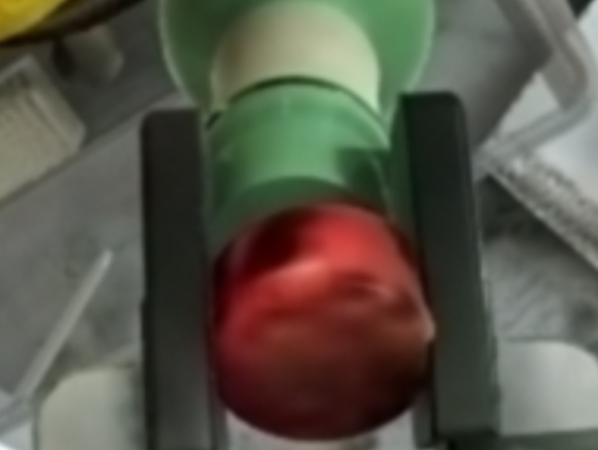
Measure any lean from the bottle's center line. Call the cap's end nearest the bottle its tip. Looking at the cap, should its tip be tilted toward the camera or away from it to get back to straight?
away

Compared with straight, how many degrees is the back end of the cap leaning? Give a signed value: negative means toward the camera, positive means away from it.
+10°

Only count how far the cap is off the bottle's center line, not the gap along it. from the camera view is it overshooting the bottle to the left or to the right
to the right

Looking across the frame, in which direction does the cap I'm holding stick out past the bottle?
To the right.

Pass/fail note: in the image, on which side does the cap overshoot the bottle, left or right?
Right

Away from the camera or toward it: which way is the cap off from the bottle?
away

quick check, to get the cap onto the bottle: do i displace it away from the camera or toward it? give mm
toward the camera, 2 mm
